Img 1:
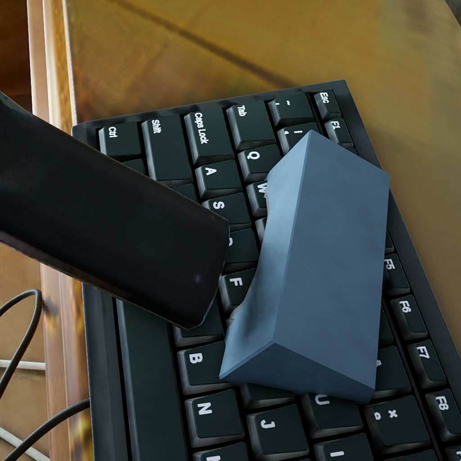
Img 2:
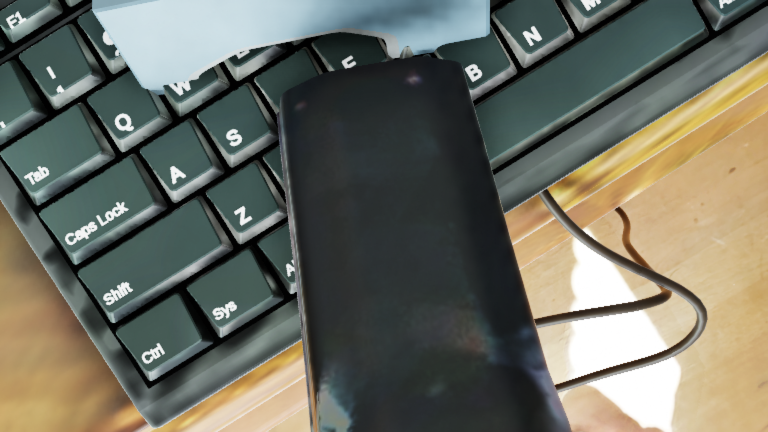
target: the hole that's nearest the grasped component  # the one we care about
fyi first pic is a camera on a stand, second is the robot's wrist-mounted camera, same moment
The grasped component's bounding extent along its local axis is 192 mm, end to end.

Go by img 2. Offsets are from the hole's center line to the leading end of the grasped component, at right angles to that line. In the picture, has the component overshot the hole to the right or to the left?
It has overshot to the right.
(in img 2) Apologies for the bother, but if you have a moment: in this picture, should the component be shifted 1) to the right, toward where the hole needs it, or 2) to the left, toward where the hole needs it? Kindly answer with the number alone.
2
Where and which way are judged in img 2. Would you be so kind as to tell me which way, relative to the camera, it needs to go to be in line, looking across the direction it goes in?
Away from the camera
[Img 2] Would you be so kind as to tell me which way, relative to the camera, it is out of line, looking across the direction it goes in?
Toward the camera
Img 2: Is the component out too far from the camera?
No
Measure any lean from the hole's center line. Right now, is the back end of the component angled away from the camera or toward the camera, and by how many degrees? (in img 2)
Toward the camera, 4 degrees
